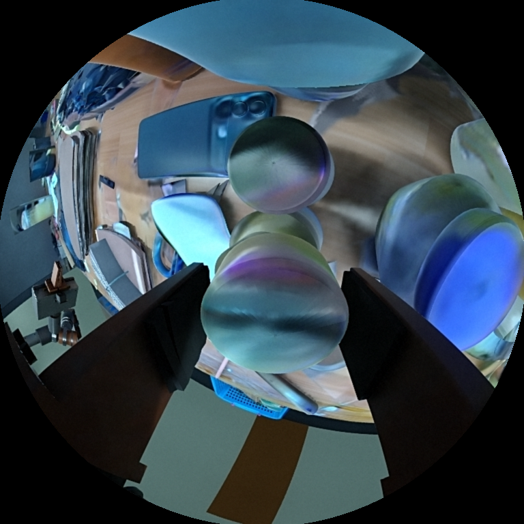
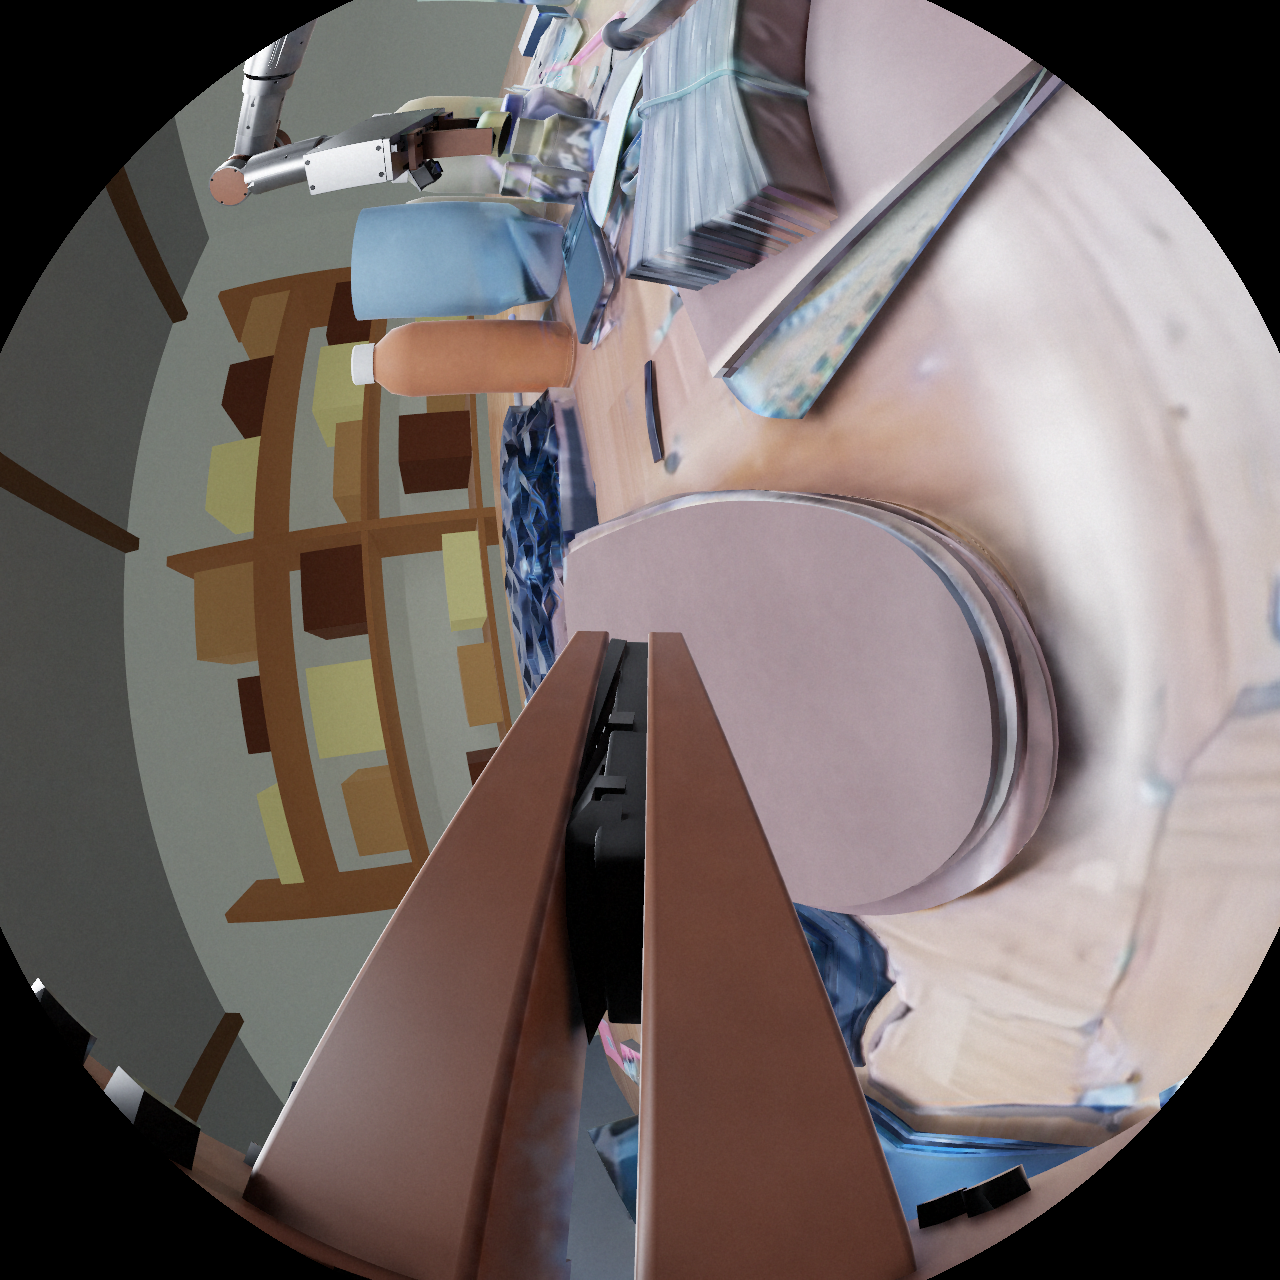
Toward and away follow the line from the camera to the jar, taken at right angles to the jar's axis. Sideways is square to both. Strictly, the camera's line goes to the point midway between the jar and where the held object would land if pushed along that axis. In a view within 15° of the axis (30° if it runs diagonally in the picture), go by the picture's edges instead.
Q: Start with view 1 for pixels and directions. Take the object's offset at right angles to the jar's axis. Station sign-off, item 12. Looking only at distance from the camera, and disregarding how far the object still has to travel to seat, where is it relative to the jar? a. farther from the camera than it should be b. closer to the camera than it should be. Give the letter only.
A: b

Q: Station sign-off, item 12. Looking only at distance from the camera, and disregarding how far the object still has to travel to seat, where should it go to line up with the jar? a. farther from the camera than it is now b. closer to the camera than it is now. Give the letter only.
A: a

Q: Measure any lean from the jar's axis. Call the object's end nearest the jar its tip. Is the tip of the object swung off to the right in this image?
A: No.

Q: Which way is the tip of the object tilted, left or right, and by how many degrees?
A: Left, 12.8 degrees

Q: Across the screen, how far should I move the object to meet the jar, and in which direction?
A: 10.8 mm to the left

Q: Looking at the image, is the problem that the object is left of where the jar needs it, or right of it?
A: It's right of it.

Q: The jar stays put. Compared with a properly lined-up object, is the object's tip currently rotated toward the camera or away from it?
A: The tip is rotated 8.9° away from the camera.
